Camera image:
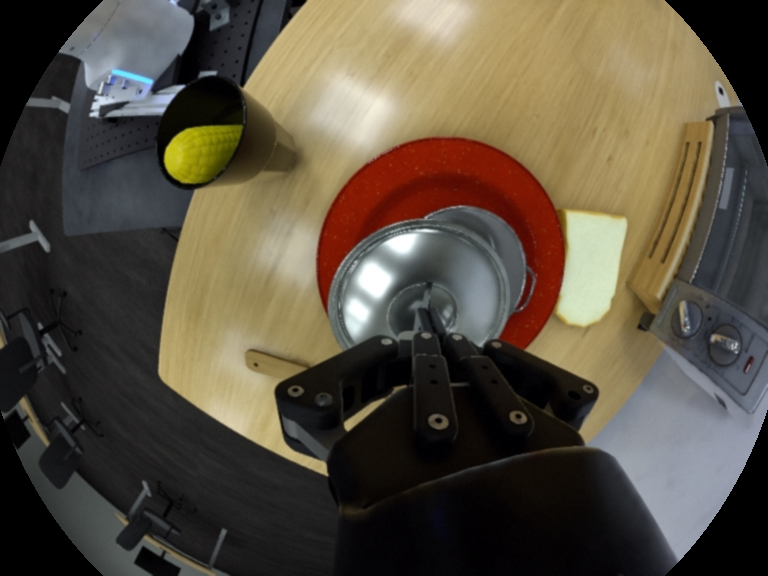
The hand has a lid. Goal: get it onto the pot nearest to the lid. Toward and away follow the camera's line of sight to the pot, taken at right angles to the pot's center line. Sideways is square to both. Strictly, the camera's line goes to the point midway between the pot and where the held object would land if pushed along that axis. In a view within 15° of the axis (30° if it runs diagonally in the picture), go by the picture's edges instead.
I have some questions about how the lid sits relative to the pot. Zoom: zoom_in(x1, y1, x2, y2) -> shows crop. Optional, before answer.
zoom_in(240, 130, 680, 570)
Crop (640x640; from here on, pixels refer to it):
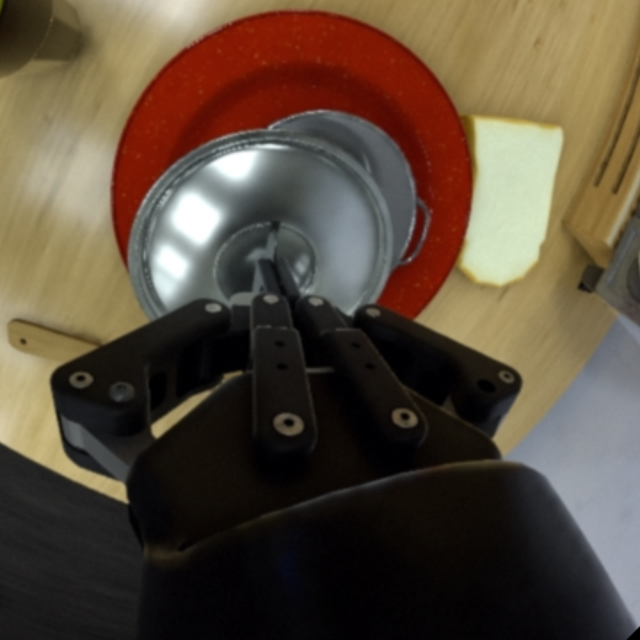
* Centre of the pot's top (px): x=323, y=218
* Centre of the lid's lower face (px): x=264, y=261
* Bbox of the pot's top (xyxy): [216, 110, 417, 311]
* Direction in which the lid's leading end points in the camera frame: [-0.01, -0.41, 0.91]
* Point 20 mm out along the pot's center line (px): x=332, y=229
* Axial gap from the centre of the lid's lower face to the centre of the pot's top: 45.5 mm
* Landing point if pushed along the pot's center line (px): x=255, y=229
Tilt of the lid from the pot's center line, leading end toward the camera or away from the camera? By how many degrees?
Toward, 5.8°
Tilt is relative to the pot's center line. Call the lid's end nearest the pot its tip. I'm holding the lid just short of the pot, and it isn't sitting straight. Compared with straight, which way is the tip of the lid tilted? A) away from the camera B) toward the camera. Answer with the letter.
B
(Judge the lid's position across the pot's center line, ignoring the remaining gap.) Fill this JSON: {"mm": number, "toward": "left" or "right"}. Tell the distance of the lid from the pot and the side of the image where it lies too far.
{"mm": 36.7, "toward": "left"}
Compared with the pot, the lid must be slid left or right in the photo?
Right
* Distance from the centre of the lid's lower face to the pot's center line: 39.4 mm
